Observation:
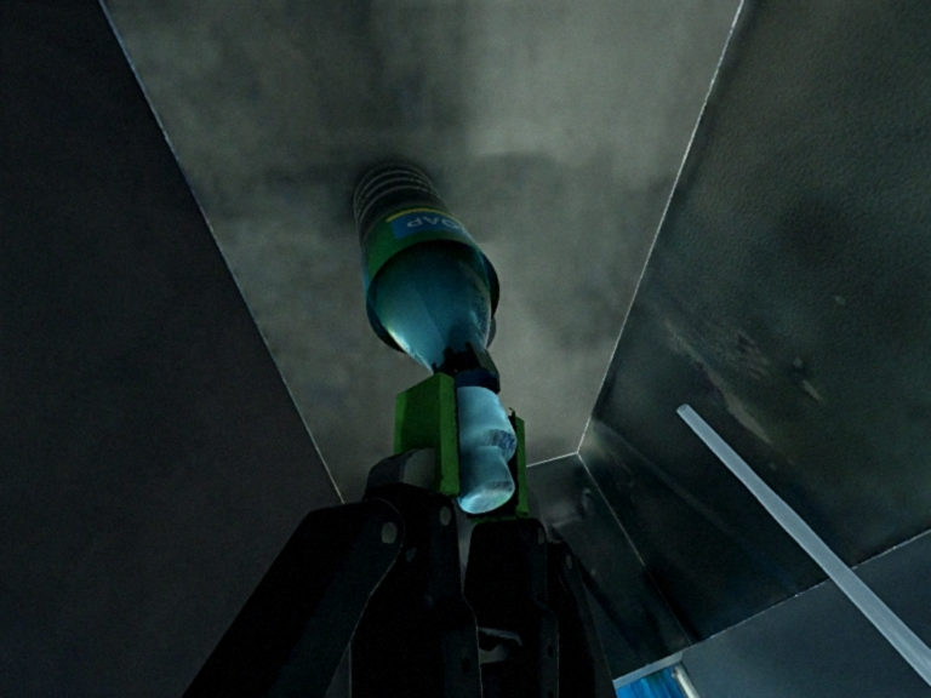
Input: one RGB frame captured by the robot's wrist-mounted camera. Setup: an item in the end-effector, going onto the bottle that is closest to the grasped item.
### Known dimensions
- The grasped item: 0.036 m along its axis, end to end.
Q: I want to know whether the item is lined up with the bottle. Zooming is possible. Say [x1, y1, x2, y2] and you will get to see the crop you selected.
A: [310, 320, 520, 530]
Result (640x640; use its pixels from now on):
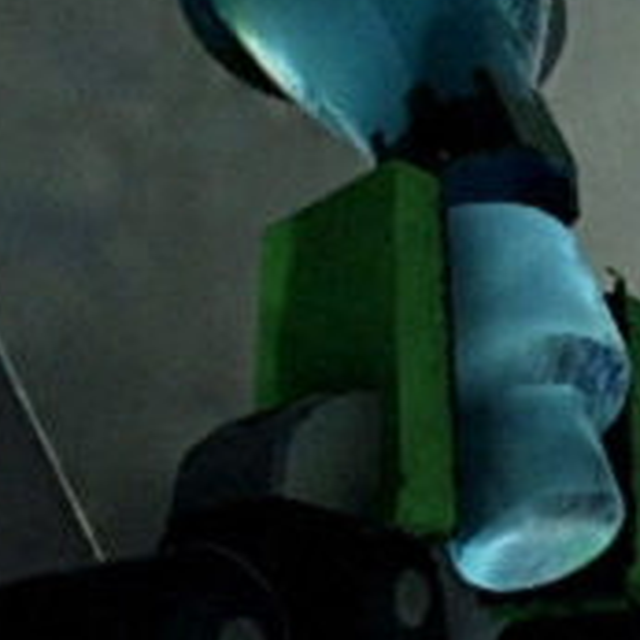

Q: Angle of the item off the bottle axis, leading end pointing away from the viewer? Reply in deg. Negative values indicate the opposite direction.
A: 0

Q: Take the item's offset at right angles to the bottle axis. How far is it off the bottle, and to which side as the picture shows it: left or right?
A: 8.5 mm to the left

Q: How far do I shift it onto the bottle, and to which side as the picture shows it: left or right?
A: 8.5 mm to the right

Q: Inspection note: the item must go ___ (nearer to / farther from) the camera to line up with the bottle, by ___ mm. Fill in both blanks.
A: Farther from, 6.8 mm

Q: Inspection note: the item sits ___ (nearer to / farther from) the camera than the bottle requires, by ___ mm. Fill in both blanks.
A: Nearer to, 6.8 mm
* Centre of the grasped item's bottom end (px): [453, 292]
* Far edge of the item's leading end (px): [482, 361]
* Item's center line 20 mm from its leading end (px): [500, 421]
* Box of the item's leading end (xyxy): [322, 196, 577, 376]
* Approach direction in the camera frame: [-0.28, -0.62, 0.73]
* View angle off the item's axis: 53 degrees
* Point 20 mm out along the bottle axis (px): [534, 324]
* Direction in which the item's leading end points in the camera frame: [-0.29, -0.62, 0.73]
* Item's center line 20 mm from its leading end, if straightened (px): [498, 422]
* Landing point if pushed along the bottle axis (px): [425, 209]
